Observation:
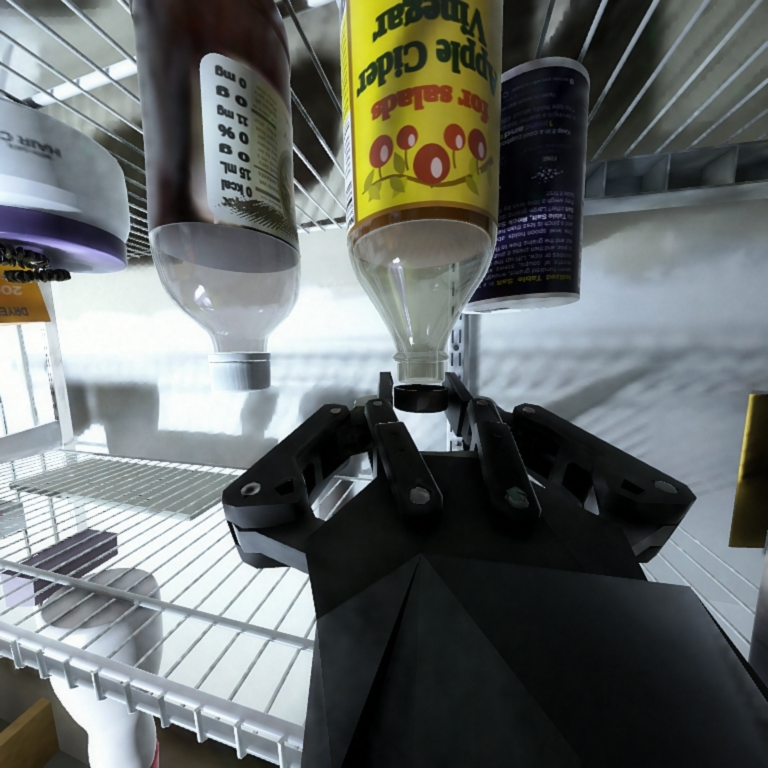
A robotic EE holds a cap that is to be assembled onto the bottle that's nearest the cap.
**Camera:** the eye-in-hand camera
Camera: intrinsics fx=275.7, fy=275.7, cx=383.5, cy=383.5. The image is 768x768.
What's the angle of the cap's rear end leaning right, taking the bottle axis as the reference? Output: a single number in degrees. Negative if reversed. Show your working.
Leading end at (420, 387)
10 mm back along its center line: (420, 405)
If it were straight, that would be at (420, 405)
The difference has a component of 0.4 px left
At about 1.82 px/mm, that's 0.4 / 1.82 = 0.2 mm
Its rear end leans asin(0.2 / 10) = 1° that way, so its leading end points right
Answer: -1
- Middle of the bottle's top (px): (420, 381)
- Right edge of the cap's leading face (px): (449, 387)
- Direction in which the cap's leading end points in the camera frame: [0.00, -0.99, -0.12]
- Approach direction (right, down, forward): [-0.02, -0.99, -0.12]
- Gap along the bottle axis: 4.1 mm
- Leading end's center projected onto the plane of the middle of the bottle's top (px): (420, 379)
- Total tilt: 1 degree
